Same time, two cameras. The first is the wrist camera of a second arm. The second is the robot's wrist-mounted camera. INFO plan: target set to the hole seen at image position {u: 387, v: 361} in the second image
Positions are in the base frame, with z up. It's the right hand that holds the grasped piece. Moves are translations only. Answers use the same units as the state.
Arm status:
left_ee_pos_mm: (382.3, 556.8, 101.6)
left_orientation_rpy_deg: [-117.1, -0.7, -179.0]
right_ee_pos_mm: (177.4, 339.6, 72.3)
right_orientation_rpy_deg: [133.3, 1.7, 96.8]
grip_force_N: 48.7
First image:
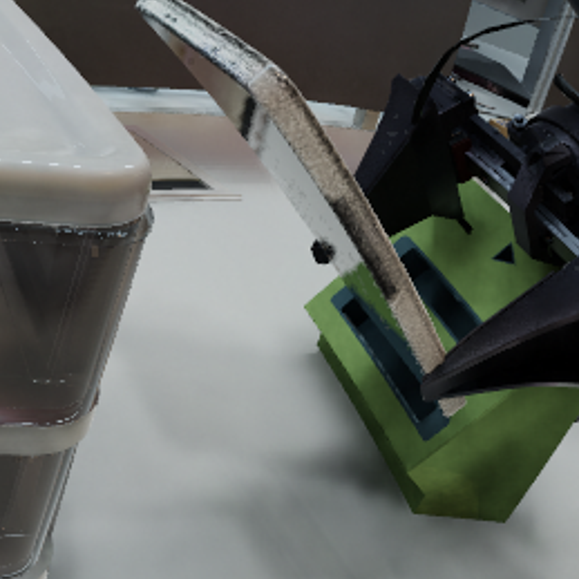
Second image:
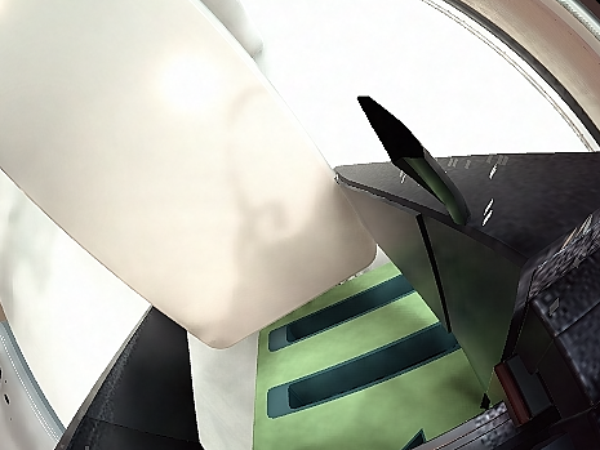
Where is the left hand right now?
(382.3, 556.8, 101.6)

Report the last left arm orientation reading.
[-117.1, -0.7, -179.0]

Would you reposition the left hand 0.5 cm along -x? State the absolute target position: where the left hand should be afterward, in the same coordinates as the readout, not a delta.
(377.3, 556.8, 101.6)
